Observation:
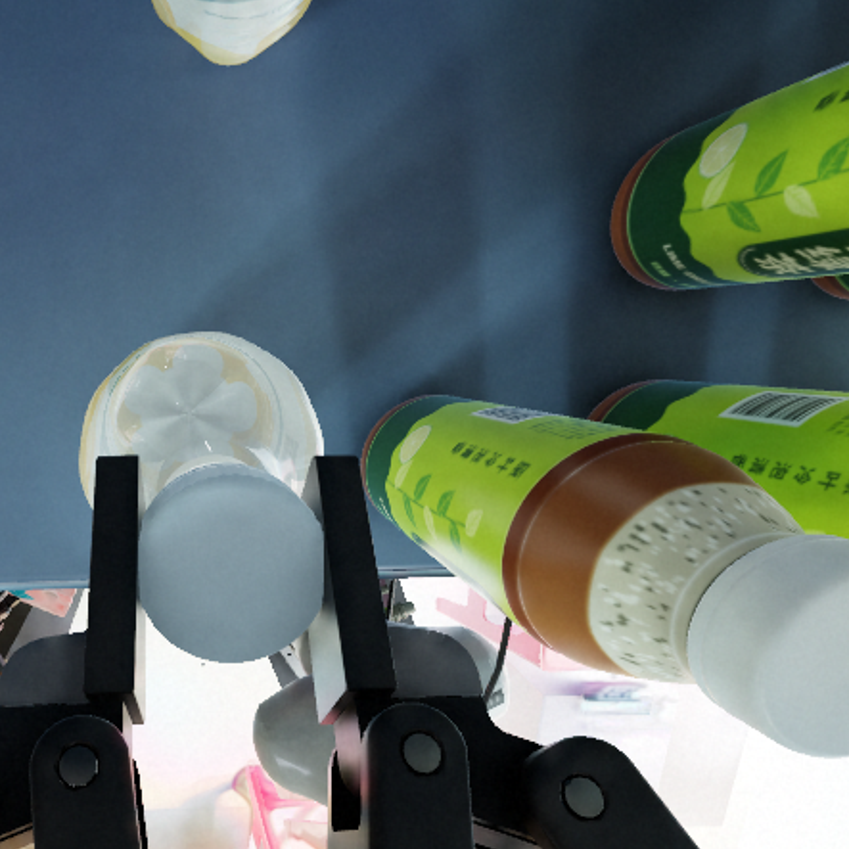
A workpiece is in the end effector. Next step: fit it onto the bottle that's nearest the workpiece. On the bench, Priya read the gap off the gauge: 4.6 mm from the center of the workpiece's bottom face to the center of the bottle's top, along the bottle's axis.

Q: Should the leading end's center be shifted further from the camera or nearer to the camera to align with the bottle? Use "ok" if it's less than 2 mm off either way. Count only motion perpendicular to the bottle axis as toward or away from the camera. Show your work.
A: Leading end at (225, 550), bottle at (218, 527)
Gap along the axis ≈ 4.6 mm
Pushed straight on, it lands at (223, 542)
Its miss has a component of 16.0 px further from the camera
Scale that way ≈ 5.44 px/mm
Offset = 16.0 / 5.44 = 2.9 mm
Answer: Nearer
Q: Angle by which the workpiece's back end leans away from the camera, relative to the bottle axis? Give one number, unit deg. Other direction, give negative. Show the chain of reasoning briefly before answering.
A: Leading end at (225, 550)
10 mm back along its center line: (230, 565)
If it were straight, that would be at (229, 571)
The difference has a component of 4.8 px nearer to the camera
At about 6.06 px/mm, that's 4.8 / 6.06 = 0.8 mm
Its back end leans asin(0.8 / 10) = 5° that way, so its leading end points further from the camera
Answer: -5
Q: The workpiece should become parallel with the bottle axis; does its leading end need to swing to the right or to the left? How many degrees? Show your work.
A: Leading end at (225, 550)
10 mm back along its center line: (230, 565)
If it were straight, that would be at (229, 571)
The difference has a component of 2.1 px to the right
At about 6.47 px/mm, that's 2.1 / 6.47 = 0.3 mm
Its back end leans asin(0.3 / 10) = 2° that way, so its leading end points to the left
Answer: 2° right
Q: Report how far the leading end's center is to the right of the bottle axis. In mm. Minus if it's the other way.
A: 0.2
